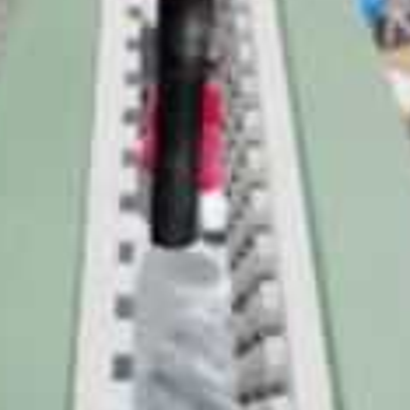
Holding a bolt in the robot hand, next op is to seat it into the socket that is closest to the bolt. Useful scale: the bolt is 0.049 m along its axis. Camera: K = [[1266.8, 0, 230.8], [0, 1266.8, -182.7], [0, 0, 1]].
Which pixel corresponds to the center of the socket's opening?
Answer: (191, 265)
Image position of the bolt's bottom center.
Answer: (172, 243)
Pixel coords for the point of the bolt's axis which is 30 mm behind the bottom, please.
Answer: (184, 22)
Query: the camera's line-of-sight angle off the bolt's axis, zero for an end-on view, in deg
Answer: 47°
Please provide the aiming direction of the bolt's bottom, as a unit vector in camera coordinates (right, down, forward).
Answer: [-0.06, 0.91, 0.42]
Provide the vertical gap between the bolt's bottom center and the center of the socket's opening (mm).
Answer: 1.1 mm
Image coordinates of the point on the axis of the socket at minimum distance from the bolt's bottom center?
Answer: (193, 257)
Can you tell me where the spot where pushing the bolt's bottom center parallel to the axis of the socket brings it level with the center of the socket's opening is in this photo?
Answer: (169, 252)
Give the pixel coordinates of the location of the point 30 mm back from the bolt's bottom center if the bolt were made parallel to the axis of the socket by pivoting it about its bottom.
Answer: (232, 2)
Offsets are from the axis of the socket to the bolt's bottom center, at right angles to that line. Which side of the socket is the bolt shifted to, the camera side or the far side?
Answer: The far side, 1.6 mm.
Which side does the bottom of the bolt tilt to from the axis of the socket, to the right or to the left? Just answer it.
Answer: right
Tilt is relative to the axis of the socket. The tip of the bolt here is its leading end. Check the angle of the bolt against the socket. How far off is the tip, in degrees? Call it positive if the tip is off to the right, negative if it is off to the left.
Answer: +8°
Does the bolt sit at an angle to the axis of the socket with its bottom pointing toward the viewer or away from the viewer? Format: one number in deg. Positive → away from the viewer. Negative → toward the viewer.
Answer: 13
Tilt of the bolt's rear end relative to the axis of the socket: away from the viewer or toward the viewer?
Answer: toward
